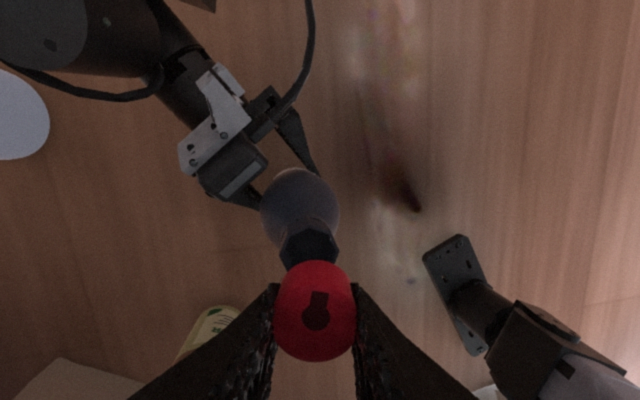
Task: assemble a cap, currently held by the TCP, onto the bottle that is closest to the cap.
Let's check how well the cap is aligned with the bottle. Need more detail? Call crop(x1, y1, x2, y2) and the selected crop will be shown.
crop(230, 180, 440, 390)
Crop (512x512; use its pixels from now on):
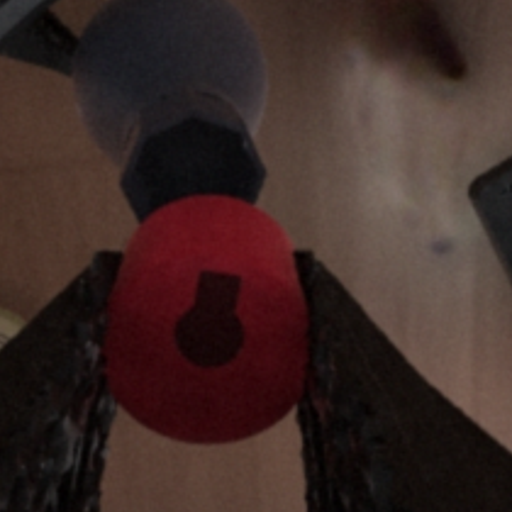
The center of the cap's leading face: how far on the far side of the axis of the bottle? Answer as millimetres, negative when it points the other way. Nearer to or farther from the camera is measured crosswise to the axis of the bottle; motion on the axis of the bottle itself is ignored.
16.5
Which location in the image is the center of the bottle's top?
(194, 180)
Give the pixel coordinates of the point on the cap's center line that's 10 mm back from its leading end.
(208, 314)
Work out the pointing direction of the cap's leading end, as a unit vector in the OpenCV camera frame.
[0.02, -0.19, 0.98]
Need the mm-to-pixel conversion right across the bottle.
5.6
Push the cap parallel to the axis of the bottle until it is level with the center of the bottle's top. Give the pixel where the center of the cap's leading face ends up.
(207, 262)
